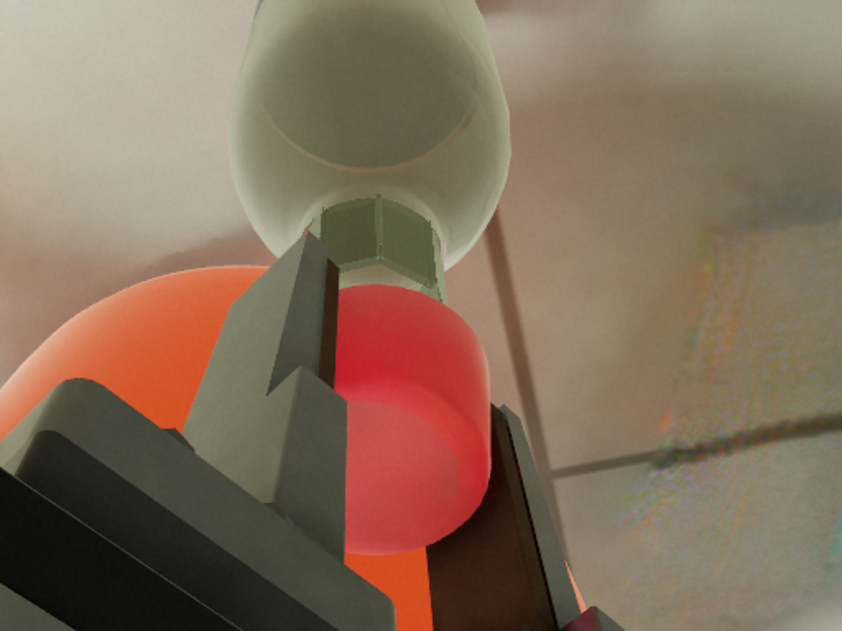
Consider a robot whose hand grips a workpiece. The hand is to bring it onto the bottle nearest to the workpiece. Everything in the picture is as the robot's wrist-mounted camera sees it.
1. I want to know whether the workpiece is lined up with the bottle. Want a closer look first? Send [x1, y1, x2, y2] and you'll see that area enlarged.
[150, 130, 550, 530]
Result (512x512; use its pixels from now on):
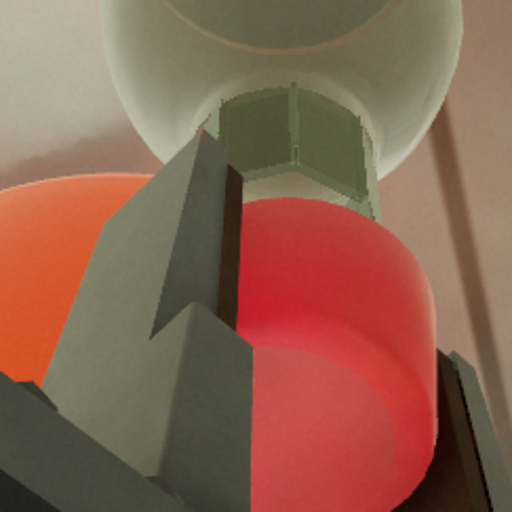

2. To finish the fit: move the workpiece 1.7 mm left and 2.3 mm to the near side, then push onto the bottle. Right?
Not yet. That move goes the wrong way. Swing the workpiece's back end 5.5 deg right and 2.8 deg to the far side, pivoting on its leading end. Shift the workpiece 1.7 mm left and 2.3 mm to the far side. Then push it straight on.
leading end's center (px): (297, 307)
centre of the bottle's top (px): (282, 249)
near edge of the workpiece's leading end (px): (297, 191)
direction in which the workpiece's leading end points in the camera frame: [0.05, -0.53, 0.85]
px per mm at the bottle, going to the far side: 6.6
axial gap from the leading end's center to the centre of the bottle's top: 14.6 mm
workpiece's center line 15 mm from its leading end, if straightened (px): (298, 396)
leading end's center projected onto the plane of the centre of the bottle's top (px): (295, 234)
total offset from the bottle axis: 2.9 mm
